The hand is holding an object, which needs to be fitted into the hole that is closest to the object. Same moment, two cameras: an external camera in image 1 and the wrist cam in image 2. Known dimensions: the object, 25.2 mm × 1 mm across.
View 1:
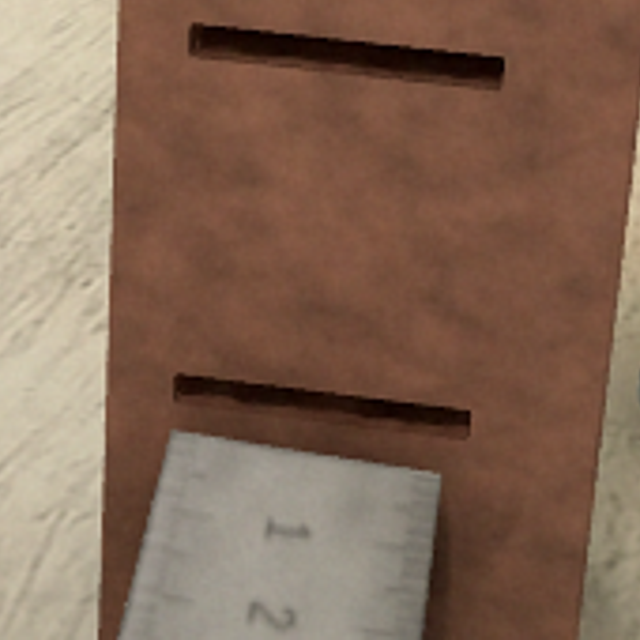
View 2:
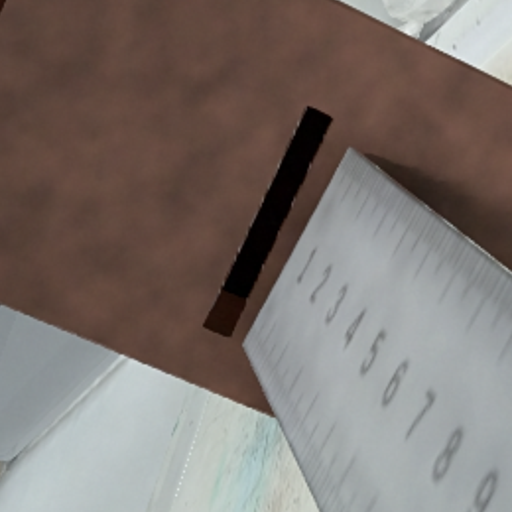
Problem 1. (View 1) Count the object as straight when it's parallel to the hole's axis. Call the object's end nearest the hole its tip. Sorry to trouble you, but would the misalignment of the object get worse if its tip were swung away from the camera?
No

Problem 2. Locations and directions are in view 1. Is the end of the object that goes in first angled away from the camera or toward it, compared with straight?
toward

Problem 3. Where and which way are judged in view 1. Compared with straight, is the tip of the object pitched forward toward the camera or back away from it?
The tip is pitched forward toward the camera.

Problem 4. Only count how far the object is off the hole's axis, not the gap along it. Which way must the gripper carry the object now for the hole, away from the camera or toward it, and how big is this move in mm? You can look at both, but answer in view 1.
Toward the camera, 4 mm.

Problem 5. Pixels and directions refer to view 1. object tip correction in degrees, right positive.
2

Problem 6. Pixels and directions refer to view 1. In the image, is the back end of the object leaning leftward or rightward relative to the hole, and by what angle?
Rightward, 2°

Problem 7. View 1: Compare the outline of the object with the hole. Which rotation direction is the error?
Clockwise

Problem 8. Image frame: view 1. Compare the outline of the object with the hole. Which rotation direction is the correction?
Counterclockwise
